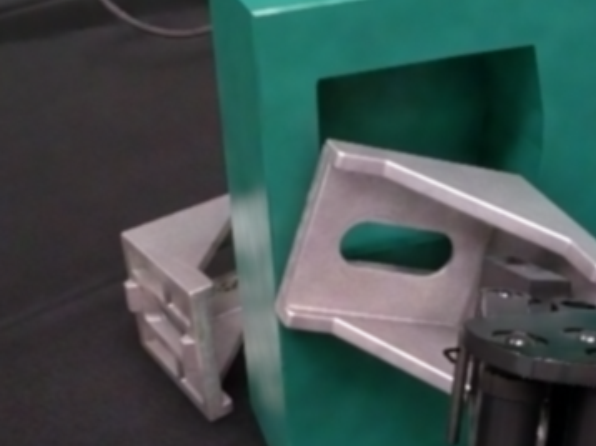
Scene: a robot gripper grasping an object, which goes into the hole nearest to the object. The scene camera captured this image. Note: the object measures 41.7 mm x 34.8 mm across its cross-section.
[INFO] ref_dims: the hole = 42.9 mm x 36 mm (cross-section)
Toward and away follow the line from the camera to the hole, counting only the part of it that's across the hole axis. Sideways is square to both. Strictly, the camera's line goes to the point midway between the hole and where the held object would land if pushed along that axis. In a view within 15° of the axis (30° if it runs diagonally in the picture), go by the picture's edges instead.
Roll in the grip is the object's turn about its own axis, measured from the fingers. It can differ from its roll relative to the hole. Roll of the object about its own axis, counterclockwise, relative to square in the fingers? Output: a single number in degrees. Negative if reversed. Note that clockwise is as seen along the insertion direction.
-5
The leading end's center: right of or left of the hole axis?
left
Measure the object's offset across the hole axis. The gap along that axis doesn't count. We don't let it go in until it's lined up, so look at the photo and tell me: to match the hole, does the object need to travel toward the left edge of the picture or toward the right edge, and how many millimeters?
Toward the right edge, 15.2 mm
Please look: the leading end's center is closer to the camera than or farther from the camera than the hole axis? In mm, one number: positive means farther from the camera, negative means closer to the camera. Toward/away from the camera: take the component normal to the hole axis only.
7.9
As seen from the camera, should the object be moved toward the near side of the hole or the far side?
near
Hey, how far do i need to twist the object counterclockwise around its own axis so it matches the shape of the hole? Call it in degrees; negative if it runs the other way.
20
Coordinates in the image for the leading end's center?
(396, 236)
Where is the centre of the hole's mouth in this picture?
(433, 153)
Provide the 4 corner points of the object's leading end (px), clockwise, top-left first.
(313, 203), (487, 229), (474, 266), (301, 242)
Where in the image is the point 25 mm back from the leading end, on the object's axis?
(448, 303)
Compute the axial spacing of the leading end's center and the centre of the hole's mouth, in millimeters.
0.5 mm
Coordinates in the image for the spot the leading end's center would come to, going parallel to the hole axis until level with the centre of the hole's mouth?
(395, 234)
